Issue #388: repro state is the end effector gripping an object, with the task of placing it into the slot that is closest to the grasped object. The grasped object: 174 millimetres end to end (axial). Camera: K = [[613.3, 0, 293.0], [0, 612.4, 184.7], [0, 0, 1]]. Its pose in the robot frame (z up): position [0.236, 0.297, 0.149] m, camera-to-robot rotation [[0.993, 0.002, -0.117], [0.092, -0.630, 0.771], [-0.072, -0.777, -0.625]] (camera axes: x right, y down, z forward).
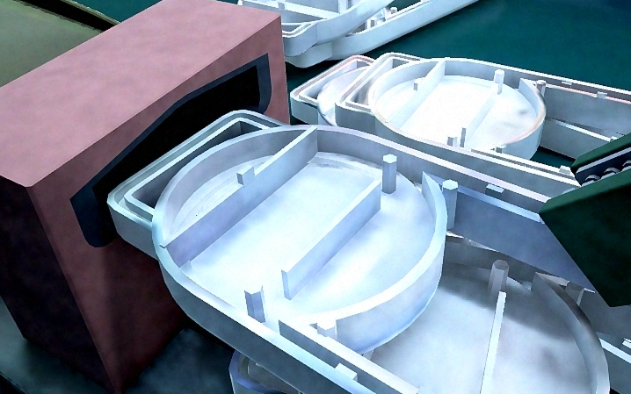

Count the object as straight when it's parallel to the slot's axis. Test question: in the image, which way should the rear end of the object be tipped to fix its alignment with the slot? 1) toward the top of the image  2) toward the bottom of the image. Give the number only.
1

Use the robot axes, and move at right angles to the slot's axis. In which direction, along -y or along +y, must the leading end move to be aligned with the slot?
+y

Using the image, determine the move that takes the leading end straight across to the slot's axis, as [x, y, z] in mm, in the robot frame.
[4.0, 7.8, 2.5]

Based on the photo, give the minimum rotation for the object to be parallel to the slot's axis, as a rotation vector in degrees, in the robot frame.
[0, 0, 6]

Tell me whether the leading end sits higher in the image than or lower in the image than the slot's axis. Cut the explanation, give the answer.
lower

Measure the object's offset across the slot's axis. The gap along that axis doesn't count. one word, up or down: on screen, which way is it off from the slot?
down

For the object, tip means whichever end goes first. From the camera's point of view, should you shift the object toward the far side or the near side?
The far side

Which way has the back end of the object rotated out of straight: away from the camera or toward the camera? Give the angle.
Toward the camera, 4°

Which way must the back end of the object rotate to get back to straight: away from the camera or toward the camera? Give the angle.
Away from the camera, 4°
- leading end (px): (177, 164)
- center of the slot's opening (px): (188, 136)
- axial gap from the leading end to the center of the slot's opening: 3.2 mm
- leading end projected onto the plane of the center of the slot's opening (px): (168, 161)
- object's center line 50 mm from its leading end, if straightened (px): (348, 227)
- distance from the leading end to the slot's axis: 9.1 mm
